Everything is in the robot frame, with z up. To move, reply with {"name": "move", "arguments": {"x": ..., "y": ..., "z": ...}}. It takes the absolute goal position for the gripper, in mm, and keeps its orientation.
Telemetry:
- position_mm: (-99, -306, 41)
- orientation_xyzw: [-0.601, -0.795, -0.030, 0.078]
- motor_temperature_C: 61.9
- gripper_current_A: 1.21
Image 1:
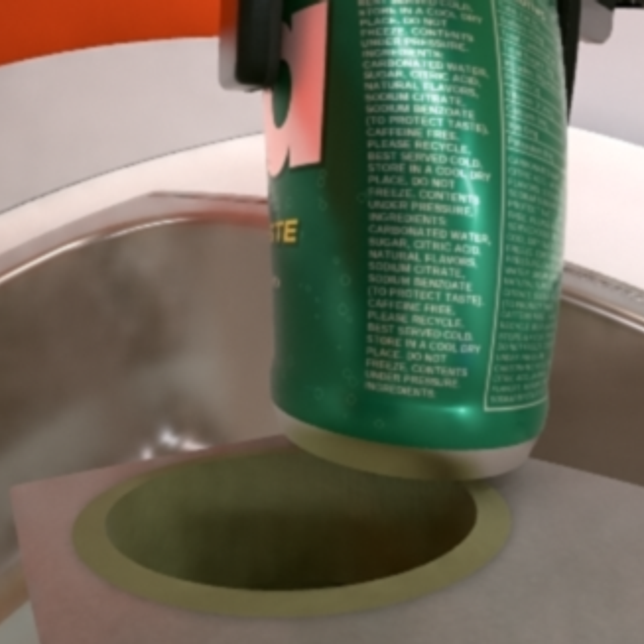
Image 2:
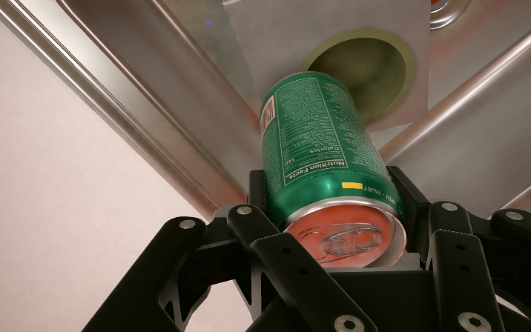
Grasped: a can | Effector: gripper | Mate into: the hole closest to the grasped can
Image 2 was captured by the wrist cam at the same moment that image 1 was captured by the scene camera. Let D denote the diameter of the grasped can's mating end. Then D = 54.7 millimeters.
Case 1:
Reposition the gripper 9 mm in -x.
{"name": "move", "arguments": {"x": -108, "y": -306, "z": 41}}
